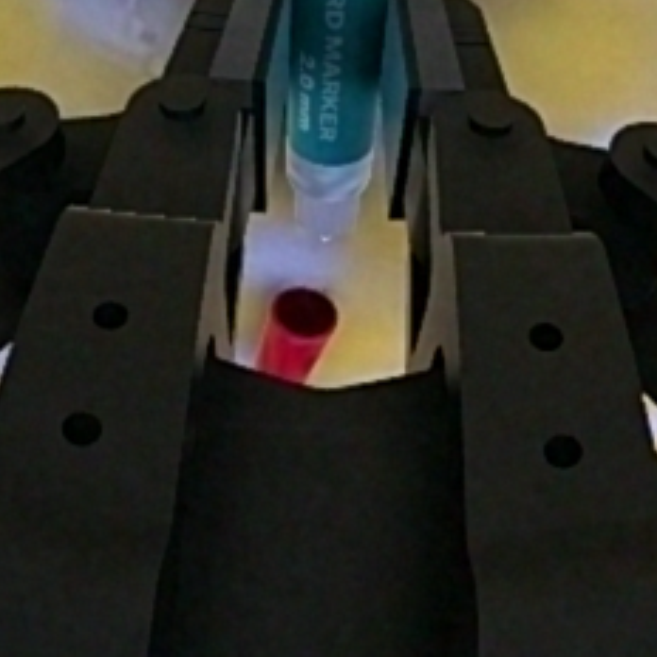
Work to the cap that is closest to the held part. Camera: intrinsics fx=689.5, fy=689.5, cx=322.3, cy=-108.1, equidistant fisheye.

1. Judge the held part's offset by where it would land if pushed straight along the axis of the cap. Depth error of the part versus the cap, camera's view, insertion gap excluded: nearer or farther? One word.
nearer

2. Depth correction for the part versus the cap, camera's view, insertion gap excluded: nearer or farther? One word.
farther

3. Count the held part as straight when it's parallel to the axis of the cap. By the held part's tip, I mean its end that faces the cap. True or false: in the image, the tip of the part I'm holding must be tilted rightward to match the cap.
False

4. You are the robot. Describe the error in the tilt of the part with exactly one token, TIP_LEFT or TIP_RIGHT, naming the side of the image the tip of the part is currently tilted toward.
TIP_RIGHT

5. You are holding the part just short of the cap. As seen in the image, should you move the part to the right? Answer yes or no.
Yes

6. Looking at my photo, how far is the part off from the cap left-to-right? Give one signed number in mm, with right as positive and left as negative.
-1.8 mm

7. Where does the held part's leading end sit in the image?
(324, 237)

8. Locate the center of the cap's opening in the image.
(305, 312)

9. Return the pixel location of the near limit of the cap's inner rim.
(296, 334)

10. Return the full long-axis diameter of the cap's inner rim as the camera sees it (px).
58

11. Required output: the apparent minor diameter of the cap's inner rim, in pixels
45

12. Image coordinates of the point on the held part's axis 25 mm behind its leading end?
(329, 148)

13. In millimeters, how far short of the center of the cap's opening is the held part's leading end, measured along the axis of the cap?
31.6 mm

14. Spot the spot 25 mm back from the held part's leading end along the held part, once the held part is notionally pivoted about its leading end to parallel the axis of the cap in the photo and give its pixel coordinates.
(355, 151)

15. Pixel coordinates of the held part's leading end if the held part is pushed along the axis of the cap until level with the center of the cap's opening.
(294, 319)
